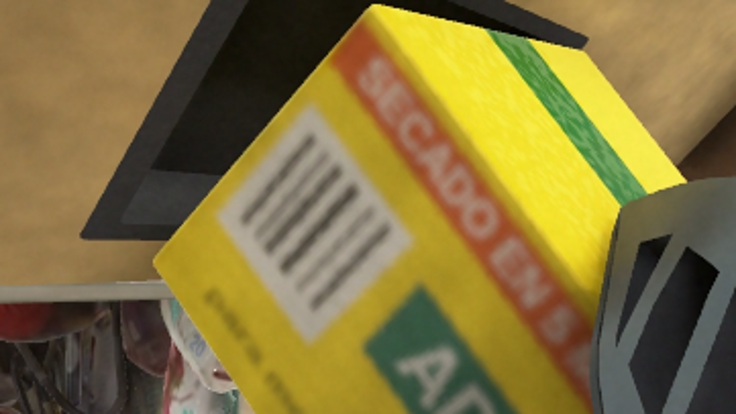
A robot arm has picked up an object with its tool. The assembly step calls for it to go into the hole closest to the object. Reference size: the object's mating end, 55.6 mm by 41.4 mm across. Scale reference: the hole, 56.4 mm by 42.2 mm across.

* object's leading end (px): (392, 137)
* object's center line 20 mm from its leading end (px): (483, 255)
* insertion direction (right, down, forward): [-0.56, -0.76, 0.33]
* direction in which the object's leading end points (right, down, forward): [-0.60, -0.79, 0.13]
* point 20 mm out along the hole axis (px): (445, 229)
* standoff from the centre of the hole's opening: 6.8 mm
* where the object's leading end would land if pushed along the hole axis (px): (367, 102)
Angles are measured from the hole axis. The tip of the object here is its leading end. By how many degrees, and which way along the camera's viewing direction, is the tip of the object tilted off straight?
12° toward the camera
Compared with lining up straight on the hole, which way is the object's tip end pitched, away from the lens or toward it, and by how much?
Toward the lens, 12°
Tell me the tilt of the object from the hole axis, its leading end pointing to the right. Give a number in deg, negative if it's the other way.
-1
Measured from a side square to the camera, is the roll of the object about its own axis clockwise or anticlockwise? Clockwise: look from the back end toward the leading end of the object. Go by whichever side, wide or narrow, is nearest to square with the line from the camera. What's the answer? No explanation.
anticlockwise
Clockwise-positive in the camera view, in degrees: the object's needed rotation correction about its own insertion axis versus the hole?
-2°
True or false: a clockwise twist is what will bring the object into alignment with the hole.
False
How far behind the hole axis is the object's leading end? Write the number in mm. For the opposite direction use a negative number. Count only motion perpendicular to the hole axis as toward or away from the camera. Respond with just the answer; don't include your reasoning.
-4.5
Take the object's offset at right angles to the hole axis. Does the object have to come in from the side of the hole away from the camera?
No
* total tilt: 12°
